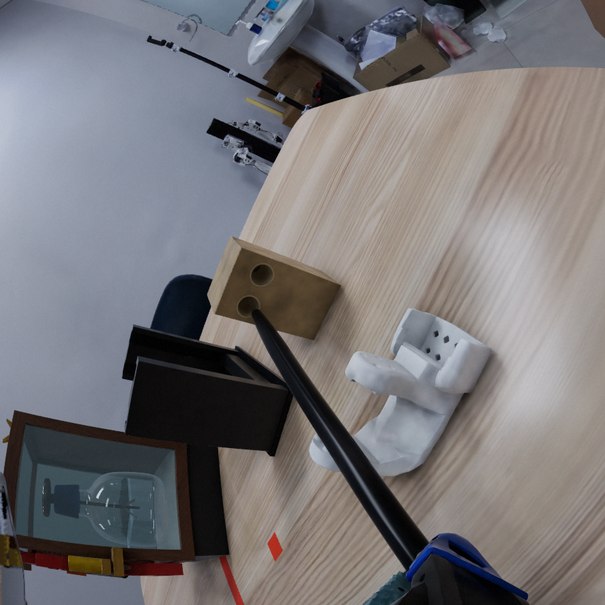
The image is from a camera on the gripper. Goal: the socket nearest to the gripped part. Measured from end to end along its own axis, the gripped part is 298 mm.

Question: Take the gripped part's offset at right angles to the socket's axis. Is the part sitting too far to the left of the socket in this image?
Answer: No
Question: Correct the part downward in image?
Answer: No
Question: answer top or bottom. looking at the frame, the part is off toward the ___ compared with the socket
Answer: bottom
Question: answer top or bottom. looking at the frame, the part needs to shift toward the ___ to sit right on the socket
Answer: top
